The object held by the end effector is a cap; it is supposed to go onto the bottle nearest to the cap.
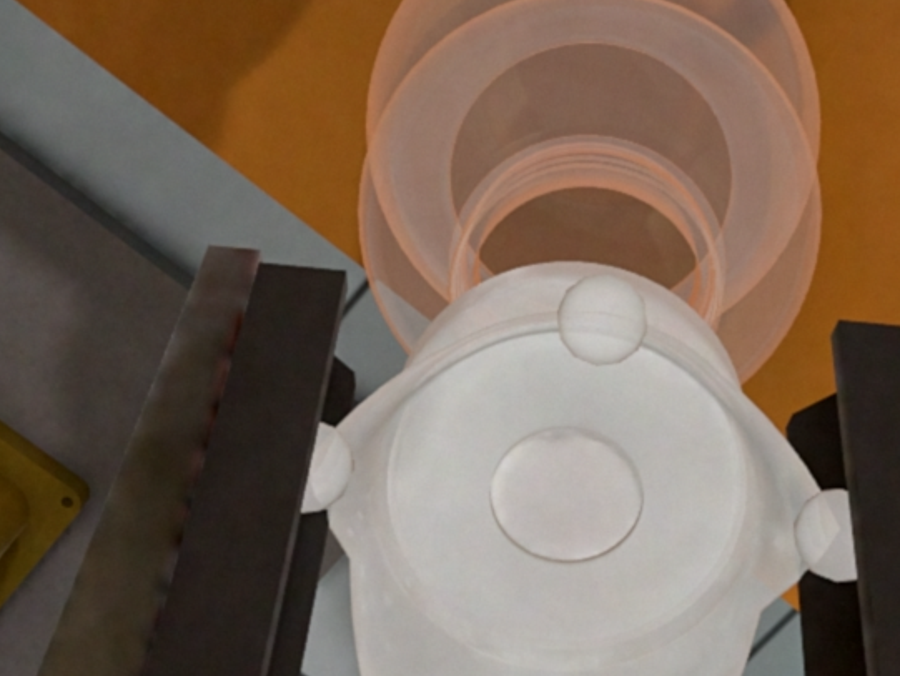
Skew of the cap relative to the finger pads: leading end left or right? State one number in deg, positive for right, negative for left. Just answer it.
2
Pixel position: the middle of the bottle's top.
[583, 300]
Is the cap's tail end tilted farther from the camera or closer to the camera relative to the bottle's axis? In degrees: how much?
Closer, 1°
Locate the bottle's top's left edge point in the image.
[448, 293]
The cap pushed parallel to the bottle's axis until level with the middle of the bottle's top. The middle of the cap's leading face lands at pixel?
[575, 318]
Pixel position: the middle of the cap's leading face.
[569, 428]
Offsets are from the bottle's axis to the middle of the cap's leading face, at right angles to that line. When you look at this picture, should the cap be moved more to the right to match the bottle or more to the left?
right
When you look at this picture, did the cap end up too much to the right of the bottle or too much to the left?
left
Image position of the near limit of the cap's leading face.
[577, 261]
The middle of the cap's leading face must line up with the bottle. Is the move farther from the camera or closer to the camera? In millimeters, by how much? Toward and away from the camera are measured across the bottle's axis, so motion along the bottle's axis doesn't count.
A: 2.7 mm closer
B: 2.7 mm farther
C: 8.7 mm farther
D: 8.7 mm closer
A
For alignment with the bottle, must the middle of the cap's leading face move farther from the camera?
No
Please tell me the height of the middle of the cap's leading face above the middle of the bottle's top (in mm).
31.7 mm
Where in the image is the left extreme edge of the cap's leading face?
[393, 419]
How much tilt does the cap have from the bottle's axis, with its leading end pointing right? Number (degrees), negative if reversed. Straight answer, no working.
-1
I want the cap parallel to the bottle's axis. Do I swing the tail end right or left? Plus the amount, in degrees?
Left, 1°
